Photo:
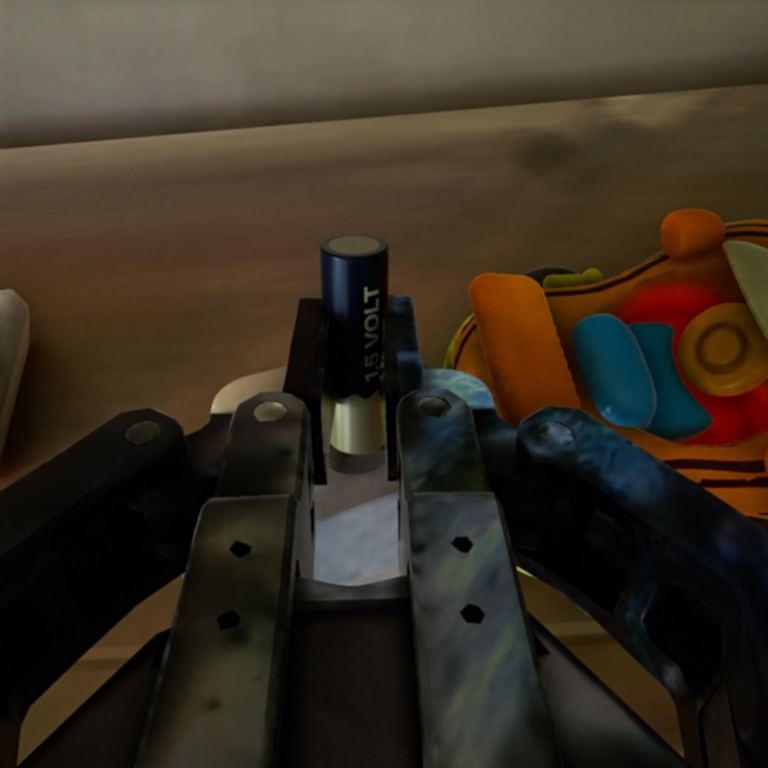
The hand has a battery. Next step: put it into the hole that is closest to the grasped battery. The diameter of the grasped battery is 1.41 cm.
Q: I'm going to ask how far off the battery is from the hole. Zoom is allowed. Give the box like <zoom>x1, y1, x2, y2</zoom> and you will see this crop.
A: <zoom>160, 220, 460, 520</zoom>
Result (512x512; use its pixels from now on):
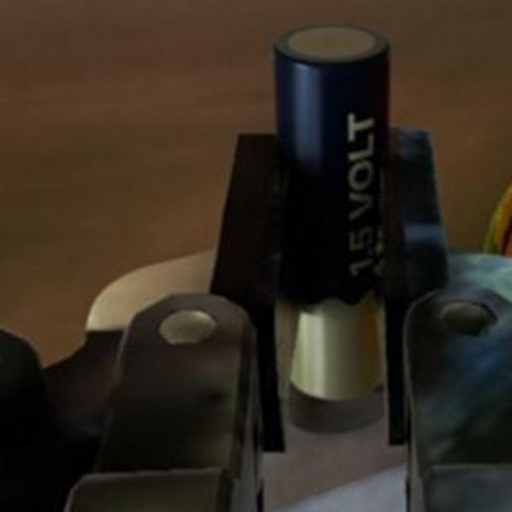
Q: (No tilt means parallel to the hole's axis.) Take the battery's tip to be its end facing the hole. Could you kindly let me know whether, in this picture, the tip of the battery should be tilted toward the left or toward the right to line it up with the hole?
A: The tip should be tilted toward the right.
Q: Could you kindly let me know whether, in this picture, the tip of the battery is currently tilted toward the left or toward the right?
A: The tip is tilted toward the left.
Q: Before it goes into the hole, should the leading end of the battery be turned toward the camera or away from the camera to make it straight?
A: away
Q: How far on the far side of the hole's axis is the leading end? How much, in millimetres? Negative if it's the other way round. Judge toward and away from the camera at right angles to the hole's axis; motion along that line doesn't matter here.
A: -1
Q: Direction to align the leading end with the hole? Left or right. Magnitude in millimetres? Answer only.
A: 0 mm
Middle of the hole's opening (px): (341, 384)
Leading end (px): (337, 377)
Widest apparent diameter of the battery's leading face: 96 px
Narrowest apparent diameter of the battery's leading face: 60 px
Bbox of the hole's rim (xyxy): [275, 339, 406, 434]
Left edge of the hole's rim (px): (275, 401)
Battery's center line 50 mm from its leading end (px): (331, 44)
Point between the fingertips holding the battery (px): (335, 195)
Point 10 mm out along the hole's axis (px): (328, 333)
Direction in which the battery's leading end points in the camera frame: [-0.01, 0.84, 0.55]
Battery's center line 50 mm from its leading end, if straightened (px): (258, 63)
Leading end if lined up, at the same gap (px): (338, 373)
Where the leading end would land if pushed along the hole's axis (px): (340, 387)
